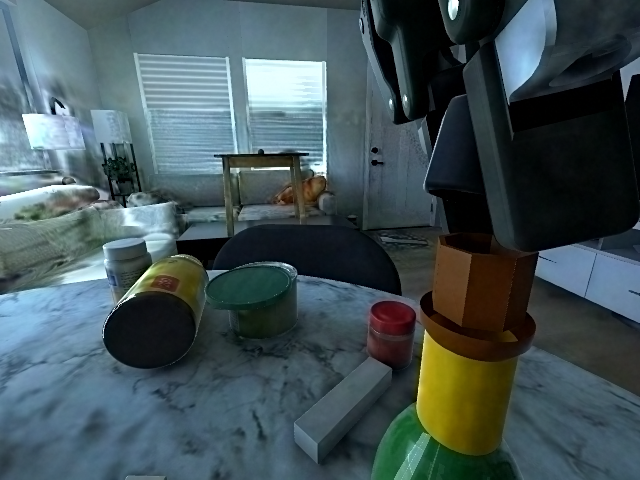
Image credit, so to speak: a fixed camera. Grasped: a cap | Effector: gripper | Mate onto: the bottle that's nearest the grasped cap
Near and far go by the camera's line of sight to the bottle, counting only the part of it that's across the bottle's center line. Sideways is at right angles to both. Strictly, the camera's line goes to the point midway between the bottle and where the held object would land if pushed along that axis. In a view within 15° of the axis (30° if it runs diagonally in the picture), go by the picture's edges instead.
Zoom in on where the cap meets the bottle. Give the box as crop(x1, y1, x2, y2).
crop(370, 100, 600, 330)
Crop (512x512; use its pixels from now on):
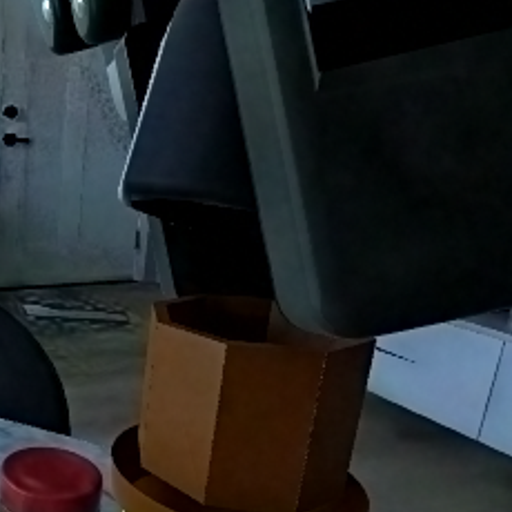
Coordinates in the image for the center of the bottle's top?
x=253, y=318
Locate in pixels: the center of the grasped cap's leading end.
x=235, y=225
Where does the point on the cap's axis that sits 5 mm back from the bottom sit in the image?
x=249, y=180
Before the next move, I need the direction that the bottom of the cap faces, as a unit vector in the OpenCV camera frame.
[-0.25, 0.96, 0.11]
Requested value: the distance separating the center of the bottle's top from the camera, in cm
8.1 cm
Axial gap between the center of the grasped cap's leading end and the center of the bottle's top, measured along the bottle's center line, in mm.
10.3 mm
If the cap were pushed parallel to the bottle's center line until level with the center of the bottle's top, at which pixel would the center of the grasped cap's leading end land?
x=222, y=315
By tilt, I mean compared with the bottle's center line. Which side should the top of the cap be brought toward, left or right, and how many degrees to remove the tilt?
Left, 8°
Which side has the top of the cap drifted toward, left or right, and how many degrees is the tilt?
Right, 8°
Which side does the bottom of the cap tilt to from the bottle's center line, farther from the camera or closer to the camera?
Closer
